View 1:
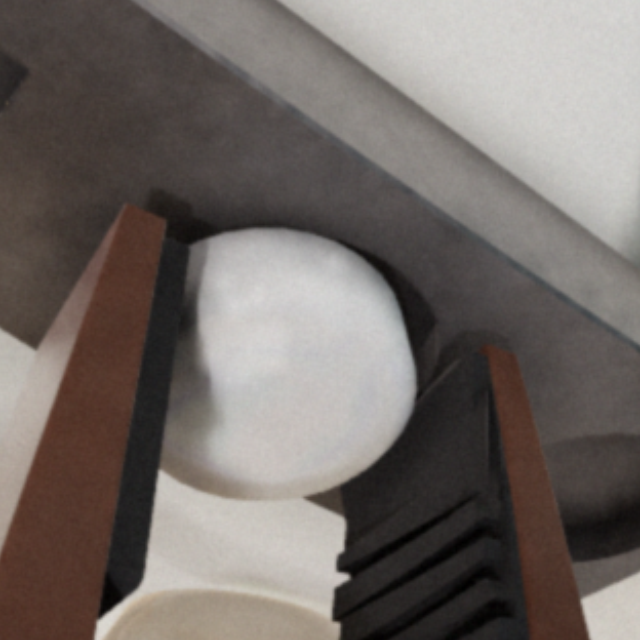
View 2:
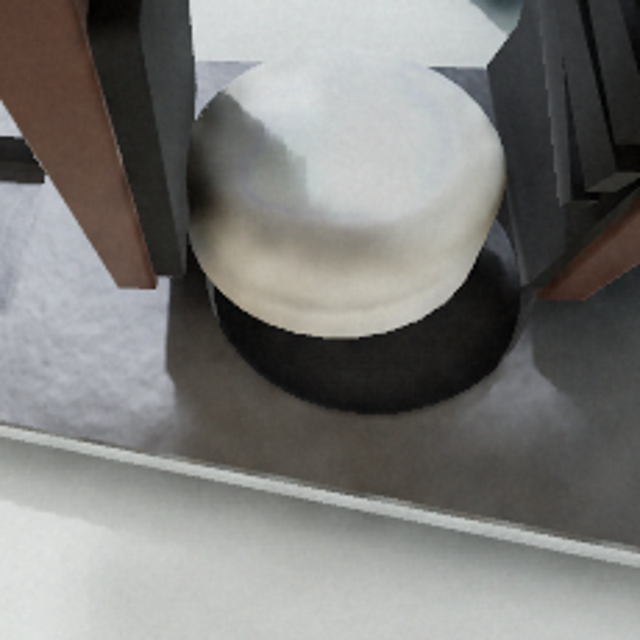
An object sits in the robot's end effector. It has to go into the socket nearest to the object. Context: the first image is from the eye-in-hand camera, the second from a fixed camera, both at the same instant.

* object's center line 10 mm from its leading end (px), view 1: (267, 400)
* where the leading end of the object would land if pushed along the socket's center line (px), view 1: (267, 315)
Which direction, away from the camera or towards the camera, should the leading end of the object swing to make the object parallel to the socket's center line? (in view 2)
away
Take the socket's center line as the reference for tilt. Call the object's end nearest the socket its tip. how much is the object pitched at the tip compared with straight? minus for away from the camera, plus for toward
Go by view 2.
+13°
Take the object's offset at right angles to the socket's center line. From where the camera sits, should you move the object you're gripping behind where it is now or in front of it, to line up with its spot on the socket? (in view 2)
In front
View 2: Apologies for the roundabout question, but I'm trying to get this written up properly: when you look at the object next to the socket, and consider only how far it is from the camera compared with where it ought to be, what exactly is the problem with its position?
It's too far from the camera
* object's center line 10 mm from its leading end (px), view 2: (338, 156)
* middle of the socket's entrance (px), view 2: (362, 256)
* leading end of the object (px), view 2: (327, 219)
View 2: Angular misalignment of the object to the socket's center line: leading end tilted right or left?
left
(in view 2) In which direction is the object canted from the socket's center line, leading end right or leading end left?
left
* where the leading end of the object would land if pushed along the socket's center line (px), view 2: (327, 234)
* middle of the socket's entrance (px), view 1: (284, 342)
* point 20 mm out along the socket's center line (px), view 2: (376, 165)
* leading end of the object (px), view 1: (262, 340)
